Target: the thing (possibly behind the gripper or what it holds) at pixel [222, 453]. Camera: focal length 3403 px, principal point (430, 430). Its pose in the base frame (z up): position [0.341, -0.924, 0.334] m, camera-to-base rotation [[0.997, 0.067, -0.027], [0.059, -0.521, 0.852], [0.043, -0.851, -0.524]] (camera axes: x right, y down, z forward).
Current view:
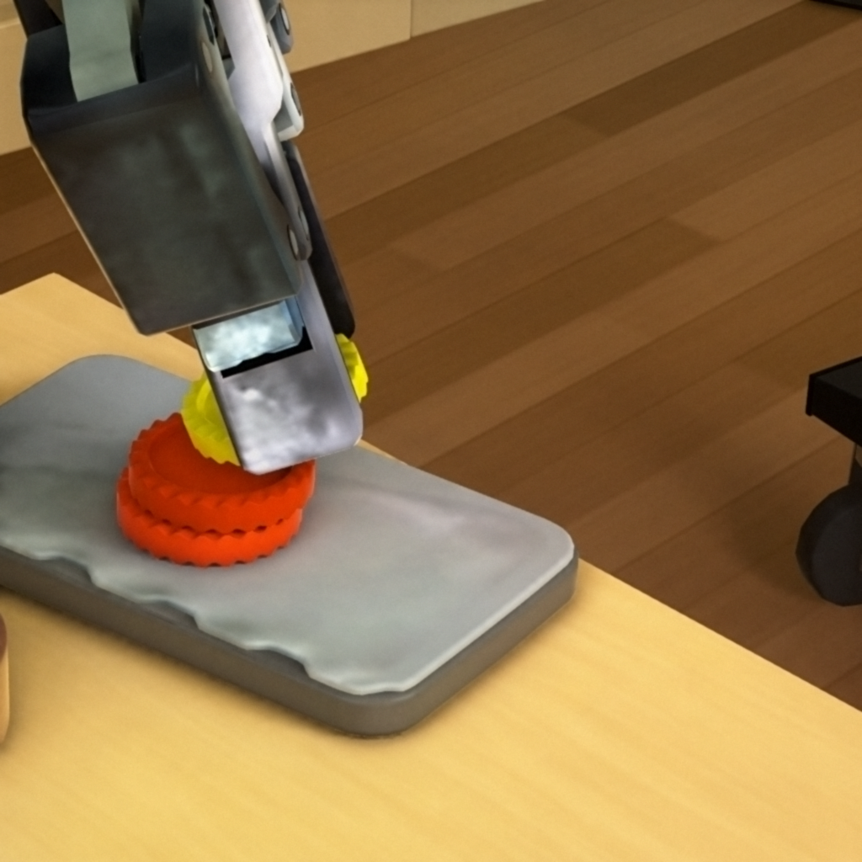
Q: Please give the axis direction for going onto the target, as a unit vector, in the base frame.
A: [0.00, 0.00, -1.00]
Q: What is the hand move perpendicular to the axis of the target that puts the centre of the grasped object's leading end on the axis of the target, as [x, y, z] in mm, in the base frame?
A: [-9.6, -2.2, 0.0]
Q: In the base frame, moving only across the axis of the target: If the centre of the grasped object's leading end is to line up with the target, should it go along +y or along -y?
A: -y
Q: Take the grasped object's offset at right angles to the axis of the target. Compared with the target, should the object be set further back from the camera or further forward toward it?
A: Further forward
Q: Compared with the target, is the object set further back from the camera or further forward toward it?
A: Further back
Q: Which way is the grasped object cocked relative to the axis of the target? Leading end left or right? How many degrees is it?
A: Right, 20°
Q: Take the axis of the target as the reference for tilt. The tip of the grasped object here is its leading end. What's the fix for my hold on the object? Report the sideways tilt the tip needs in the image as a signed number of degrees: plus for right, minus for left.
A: -20°
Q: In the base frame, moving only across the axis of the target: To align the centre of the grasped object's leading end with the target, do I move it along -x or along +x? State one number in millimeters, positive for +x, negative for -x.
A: -9.6
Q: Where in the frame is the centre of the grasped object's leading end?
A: (280, 409)
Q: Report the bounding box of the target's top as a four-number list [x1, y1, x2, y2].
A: [129, 404, 314, 503]
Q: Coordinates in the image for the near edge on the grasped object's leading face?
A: (280, 460)
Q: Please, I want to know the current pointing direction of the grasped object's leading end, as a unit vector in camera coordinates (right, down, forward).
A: [0.31, 0.79, 0.52]
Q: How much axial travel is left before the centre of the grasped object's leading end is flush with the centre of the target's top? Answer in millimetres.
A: 8.2 mm
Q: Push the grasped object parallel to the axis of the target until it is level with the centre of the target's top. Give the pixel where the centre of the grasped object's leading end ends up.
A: (279, 450)
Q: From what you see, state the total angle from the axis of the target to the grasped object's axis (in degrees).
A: 20°
